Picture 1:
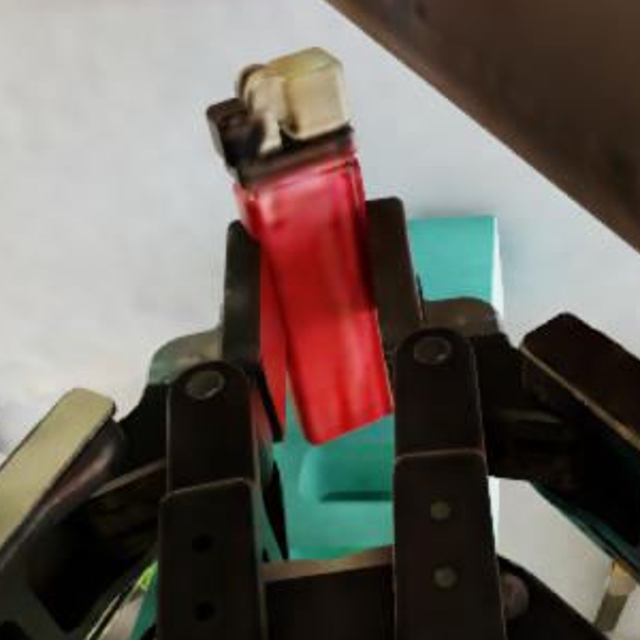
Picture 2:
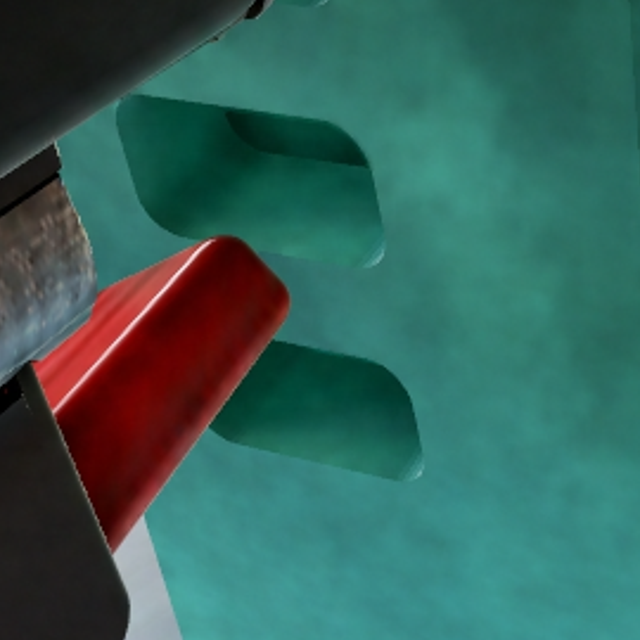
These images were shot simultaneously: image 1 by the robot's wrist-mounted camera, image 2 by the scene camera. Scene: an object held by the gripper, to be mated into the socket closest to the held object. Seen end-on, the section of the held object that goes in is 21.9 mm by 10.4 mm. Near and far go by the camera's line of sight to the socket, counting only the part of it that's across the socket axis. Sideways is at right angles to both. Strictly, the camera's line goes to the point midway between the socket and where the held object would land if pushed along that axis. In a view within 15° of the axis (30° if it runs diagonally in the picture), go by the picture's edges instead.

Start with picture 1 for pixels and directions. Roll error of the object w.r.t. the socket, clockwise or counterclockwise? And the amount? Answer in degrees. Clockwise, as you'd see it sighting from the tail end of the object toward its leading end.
counterclockwise, 32°
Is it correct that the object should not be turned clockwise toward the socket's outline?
No
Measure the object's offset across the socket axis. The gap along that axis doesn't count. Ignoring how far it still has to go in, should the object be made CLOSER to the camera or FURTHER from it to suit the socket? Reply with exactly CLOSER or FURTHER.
CLOSER
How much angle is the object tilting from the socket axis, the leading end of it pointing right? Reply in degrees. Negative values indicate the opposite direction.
0
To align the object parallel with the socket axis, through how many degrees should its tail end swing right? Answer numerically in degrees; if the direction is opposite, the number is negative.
0
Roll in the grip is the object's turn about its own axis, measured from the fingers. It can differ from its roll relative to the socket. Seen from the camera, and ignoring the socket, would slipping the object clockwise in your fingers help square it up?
Yes
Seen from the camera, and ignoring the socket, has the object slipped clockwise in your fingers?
No
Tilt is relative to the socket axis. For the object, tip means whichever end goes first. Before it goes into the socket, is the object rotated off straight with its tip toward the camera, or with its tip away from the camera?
It's rotated with its tip toward the camera.
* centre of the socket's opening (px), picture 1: (362, 472)
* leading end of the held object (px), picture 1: (349, 421)
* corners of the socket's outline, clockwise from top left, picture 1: (306, 444), (429, 442), (423, 501), (293, 502)
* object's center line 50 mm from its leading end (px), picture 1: (297, 216)
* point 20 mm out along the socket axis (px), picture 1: (346, 406)
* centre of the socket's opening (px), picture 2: (248, 181)
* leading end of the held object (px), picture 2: (201, 289)
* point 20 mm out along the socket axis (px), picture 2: (121, 310)
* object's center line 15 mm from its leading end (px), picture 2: (106, 409)
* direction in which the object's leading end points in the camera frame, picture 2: [0.33, -0.55, 0.77]
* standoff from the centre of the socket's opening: 11.5 mm
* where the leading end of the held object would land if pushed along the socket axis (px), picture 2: (268, 217)
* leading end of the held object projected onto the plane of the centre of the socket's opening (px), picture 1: (358, 458)
